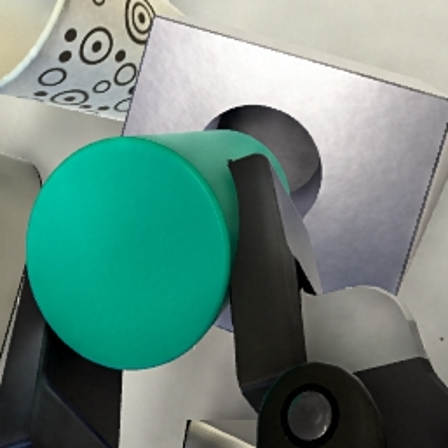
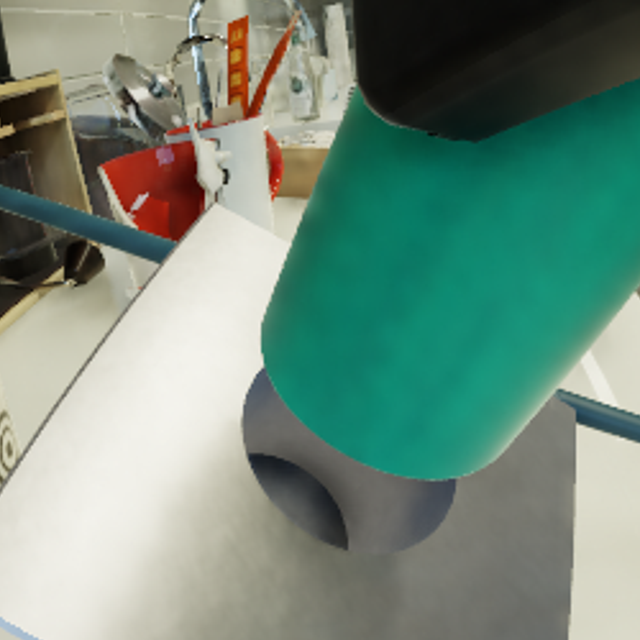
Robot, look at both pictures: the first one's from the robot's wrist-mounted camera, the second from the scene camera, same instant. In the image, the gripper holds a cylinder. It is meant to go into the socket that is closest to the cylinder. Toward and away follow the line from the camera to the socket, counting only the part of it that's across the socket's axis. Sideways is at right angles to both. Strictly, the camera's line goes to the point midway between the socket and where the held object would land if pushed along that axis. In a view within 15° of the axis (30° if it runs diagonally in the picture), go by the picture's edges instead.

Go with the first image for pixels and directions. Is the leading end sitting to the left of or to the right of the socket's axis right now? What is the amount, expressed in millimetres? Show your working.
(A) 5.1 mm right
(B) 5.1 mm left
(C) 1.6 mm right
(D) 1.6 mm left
Leading end at (223, 197), socket at (255, 169)
Gap along the axis ≈ 18.9 mm
Pushed straight in, it lands at (234, 178)
Its miss has a component of 20.2 px to the left
Scale that way ≈ 3.99 px/mm
Offset = 20.2 / 3.99 = 5.1 mm
Answer: B

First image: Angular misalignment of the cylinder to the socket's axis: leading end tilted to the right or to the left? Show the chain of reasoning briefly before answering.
Leading end at (223, 197)
50 mm back along its center line: (144, 234)
If it were straight, that would be at (172, 287)
The difference has a component of 28.9 px to the left
At about 6.51 px/mm, that's 28.9 / 6.51 = 4.4 mm
Its rear end leans asin(4.4 / 50) = 5° that way, so its leading end points to the right
Answer: Right

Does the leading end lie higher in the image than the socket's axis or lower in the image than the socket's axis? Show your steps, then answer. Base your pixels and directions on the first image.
Leading end at (223, 197), socket at (255, 169)
Gap along the axis ≈ 18.9 mm
Pushed straight in, it lands at (234, 178)
Its miss has a component of 9.8 px toward the bottom of the picture
Scale that way ≈ 3.98 px/mm
Offset = 9.8 / 3.98 = 2.5 mm
Answer: Lower

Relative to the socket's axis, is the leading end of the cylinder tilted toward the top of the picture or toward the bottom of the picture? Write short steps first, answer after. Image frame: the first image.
Leading end at (223, 197)
50 mm back along its center line: (144, 234)
If it were straight, that would be at (172, 287)
The difference has a component of 48.0 px toward the top of the picture
At about 6.71 px/mm, that's 48.0 / 6.71 = 7.2 mm
Its rear end leans asin(7.2 / 50) = 8° that way, so its leading end points toward the bottom of the picture
Answer: Down

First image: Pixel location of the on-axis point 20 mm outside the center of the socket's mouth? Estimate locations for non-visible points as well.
(245, 189)

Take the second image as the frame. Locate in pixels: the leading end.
(392, 367)

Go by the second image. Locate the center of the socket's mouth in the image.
(357, 440)

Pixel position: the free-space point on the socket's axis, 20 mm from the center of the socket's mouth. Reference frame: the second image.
(435, 356)

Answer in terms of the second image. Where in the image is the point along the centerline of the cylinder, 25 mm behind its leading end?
(504, 168)

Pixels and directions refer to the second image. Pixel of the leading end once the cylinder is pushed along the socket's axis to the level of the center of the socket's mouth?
(322, 447)
